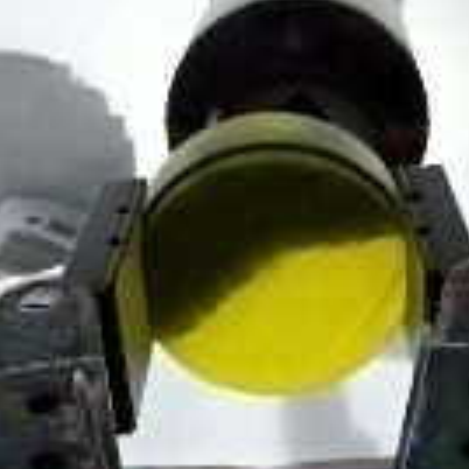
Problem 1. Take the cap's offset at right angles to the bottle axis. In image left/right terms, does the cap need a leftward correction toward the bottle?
No
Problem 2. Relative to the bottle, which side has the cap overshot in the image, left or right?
Left
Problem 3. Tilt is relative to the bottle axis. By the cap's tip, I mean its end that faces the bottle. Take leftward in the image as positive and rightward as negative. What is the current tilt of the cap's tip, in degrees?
3.8°
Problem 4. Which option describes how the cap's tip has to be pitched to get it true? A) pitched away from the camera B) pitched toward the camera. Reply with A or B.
A
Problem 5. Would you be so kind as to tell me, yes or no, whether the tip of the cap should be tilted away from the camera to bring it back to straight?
Yes
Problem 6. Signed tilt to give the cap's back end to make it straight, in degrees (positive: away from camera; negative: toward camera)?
-5.8°
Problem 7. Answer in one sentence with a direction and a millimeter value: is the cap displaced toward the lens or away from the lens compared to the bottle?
It is displaced 2.5 mm away from the lens.
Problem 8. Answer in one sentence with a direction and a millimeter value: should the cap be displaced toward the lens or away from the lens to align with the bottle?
It should be displaced 2.5 mm toward the lens.
